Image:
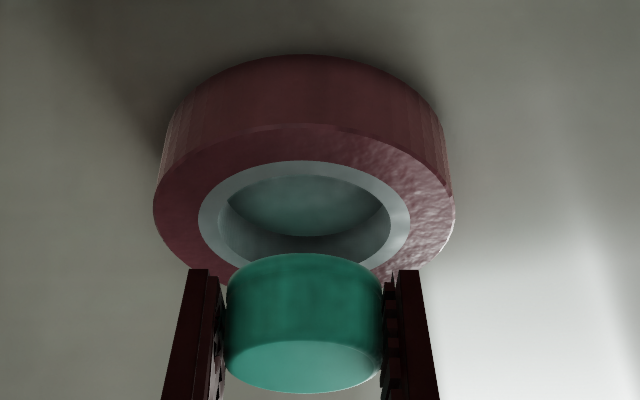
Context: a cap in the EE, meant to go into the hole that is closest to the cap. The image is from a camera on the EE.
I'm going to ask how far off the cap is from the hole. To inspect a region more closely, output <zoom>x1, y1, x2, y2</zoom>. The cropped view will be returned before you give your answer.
<zoom>170, 50, 520, 400</zoom>
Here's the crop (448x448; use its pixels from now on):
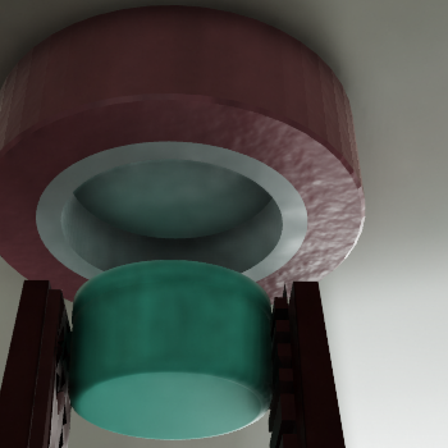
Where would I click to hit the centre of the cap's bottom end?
(172,309)
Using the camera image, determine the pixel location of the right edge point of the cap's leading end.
(270,311)
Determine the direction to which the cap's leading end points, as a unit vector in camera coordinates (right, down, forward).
[0.00, -0.82, 0.57]
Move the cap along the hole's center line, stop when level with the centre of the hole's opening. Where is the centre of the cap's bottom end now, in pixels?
(173,265)
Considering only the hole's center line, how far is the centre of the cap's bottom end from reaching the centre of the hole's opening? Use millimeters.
8.8 mm
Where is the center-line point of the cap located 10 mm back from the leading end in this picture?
(171,365)
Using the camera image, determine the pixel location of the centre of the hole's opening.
(172,229)
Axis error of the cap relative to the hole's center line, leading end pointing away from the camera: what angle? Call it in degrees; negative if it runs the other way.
-2
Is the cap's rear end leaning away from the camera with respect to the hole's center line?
Yes
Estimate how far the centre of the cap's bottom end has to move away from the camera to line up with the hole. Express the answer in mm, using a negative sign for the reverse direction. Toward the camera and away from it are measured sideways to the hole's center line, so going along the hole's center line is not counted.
-11.1
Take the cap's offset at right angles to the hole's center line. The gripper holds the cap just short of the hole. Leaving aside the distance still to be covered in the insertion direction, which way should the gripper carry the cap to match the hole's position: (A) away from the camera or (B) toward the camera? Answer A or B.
B
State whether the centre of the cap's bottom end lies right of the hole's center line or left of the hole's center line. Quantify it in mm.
Right, 0.3 mm
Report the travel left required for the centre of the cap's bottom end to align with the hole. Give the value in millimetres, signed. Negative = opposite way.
0.3
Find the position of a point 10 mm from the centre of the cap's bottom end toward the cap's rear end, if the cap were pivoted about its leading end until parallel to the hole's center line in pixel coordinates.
(170,364)
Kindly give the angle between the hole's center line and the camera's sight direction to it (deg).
55 degrees
